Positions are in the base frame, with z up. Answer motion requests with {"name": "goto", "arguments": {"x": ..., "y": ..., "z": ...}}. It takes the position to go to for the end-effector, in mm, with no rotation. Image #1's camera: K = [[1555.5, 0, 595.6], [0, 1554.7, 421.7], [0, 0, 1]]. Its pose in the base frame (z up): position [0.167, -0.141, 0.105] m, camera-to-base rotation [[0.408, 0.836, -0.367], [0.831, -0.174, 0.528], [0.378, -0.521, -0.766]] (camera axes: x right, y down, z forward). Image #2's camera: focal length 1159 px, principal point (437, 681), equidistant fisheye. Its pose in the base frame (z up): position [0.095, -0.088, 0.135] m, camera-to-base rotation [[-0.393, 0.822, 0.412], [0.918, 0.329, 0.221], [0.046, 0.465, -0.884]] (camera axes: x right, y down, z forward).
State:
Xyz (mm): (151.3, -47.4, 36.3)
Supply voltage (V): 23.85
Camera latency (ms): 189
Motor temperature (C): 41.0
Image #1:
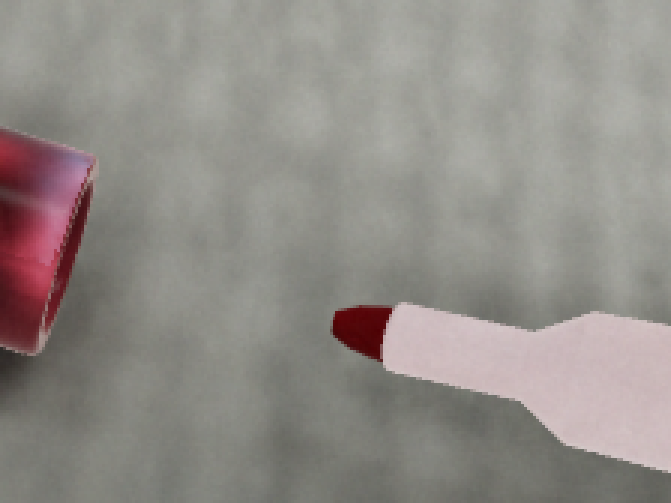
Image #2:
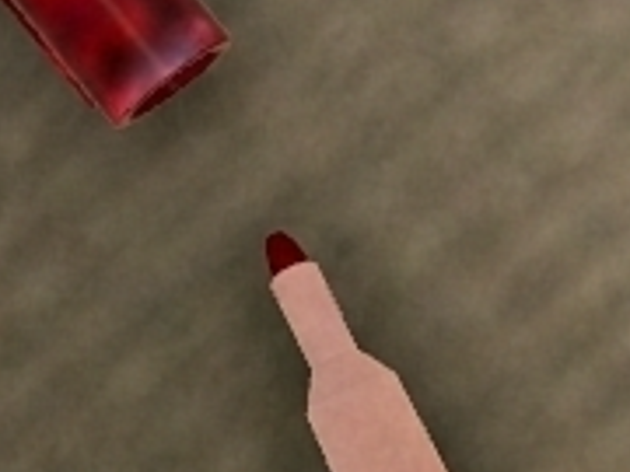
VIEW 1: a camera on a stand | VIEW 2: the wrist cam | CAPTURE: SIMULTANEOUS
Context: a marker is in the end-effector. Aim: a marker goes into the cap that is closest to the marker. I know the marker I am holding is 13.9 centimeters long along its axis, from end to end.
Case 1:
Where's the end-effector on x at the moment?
151.3 mm
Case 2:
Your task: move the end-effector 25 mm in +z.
{"name": "goto", "arguments": {"x": 151.3, "y": -47.4, "z": 61.3}}
